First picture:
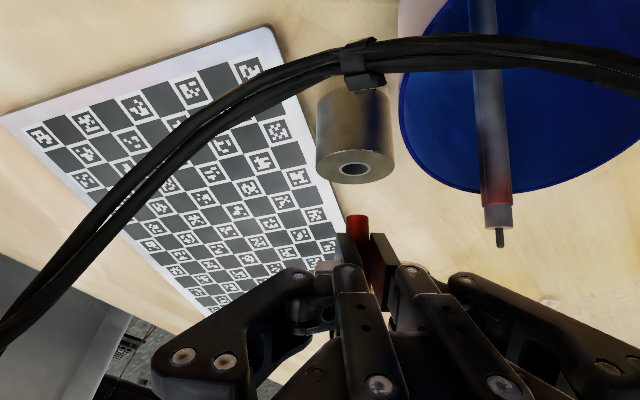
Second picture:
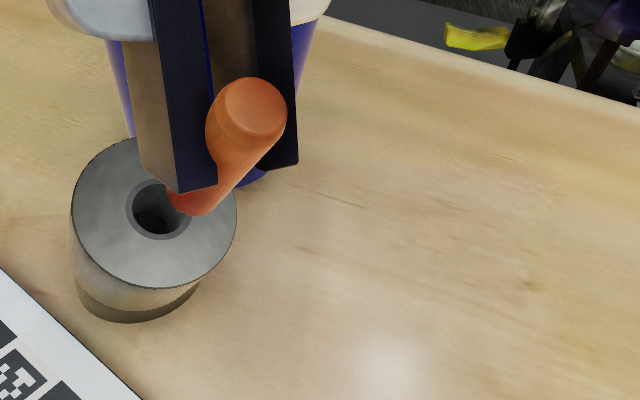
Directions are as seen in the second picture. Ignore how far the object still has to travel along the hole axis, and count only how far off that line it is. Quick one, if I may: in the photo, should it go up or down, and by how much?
Up, 3.7 mm

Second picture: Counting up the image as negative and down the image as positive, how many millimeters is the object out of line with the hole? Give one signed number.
+3.7 mm

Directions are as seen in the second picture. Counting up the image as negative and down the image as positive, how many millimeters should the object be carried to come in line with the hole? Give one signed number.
-3.7 mm

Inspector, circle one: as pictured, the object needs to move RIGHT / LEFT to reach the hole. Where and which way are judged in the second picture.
Left

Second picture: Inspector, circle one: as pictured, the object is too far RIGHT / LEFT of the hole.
Right

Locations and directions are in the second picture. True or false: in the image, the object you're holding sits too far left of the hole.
False
